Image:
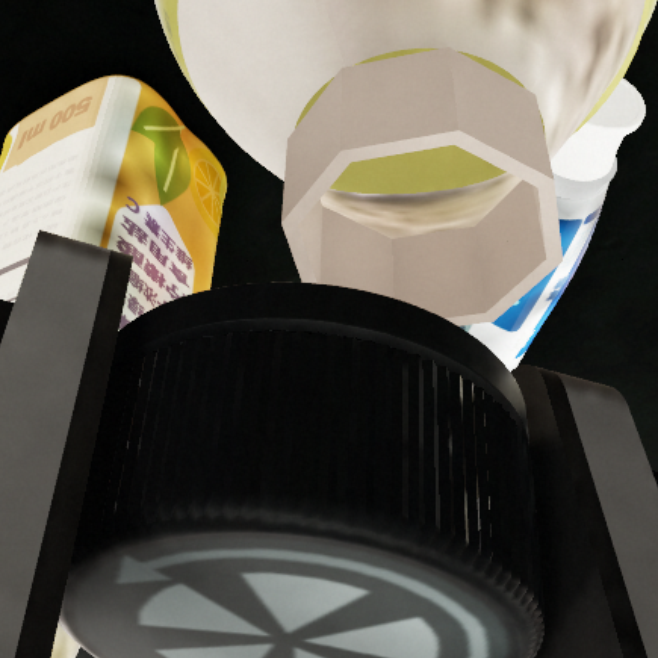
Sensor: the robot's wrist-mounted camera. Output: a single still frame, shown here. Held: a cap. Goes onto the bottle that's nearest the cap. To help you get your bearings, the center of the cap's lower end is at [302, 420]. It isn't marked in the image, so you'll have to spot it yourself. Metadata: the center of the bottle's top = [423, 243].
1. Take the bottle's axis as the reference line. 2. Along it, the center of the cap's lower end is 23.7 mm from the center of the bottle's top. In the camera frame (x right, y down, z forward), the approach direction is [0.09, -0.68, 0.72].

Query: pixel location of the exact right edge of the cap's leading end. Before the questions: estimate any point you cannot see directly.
[525, 429]

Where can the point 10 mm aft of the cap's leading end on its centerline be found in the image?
[292, 548]

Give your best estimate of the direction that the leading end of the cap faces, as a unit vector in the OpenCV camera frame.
[0.11, -0.73, 0.67]

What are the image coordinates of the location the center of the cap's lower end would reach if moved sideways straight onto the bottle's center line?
[437, 460]

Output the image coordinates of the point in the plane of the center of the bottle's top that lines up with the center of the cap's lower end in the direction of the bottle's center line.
[312, 206]

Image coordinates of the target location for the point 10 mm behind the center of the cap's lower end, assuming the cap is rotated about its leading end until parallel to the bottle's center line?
[296, 543]

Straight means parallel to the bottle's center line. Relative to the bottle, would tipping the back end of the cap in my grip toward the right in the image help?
Yes

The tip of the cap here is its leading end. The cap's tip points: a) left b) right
b

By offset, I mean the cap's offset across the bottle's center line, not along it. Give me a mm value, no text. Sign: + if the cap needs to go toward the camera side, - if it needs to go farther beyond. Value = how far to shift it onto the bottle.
-4.6

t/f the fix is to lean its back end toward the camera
true
